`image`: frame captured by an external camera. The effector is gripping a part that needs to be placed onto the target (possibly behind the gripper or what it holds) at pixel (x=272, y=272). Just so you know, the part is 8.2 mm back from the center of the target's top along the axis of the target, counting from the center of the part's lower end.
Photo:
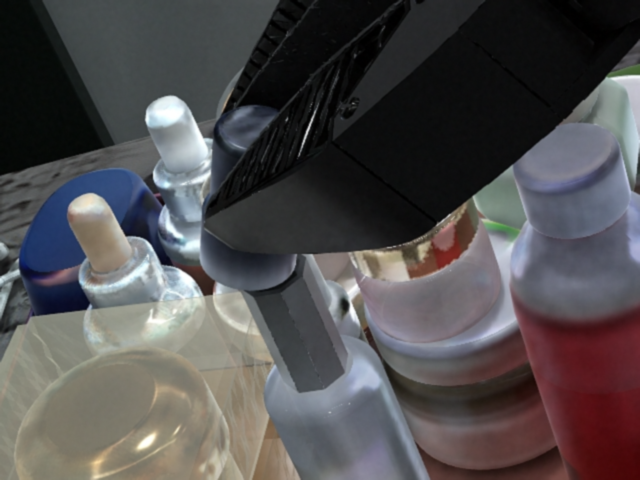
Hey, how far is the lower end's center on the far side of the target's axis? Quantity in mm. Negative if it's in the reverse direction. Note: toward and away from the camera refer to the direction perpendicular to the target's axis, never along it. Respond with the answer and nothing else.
-3
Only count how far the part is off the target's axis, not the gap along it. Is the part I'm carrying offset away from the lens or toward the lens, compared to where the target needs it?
It's offset toward the lens.
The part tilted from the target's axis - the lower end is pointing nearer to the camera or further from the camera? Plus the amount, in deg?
Further, 9°
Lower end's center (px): (247, 258)
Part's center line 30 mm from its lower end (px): (256, 147)
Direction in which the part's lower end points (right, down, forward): [-0.09, 0.76, 0.64]
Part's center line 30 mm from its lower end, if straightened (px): (198, 151)
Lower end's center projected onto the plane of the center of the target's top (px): (260, 285)
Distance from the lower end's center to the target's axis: 5 mm
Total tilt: 23°
